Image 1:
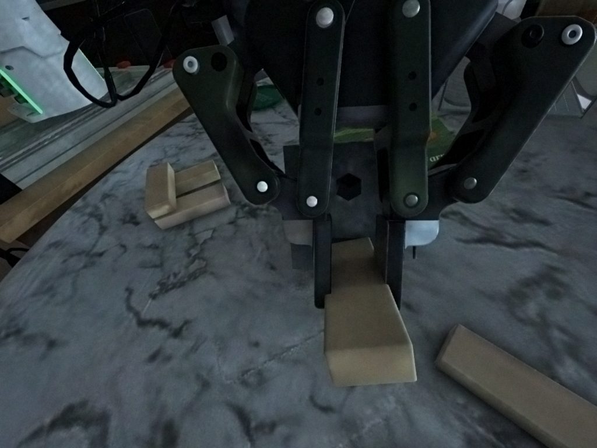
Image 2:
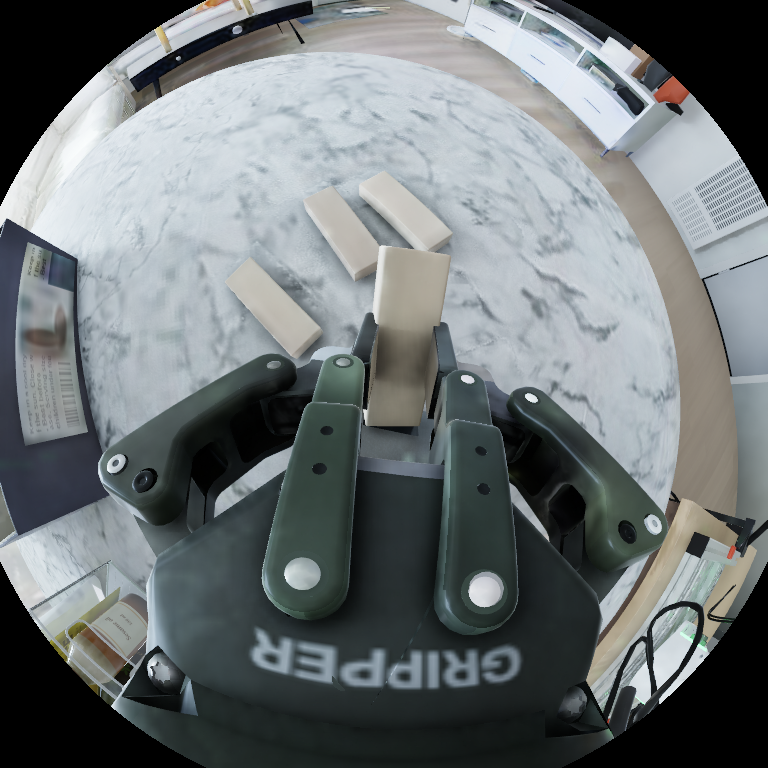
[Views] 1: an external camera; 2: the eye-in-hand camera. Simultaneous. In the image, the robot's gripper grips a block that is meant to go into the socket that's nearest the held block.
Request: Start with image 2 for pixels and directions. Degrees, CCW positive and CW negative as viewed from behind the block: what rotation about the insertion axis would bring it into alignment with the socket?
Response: -11°
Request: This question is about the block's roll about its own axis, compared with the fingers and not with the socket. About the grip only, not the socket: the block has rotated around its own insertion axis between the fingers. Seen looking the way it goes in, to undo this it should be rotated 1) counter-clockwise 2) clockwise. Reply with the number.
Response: 2
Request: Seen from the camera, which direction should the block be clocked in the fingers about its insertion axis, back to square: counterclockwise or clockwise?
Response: clockwise
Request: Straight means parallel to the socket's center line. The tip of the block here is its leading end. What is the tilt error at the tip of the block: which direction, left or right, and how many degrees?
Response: Right, 6°
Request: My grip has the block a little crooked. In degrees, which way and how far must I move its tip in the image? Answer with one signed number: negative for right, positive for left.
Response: 6°
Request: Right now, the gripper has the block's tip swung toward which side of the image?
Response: Right
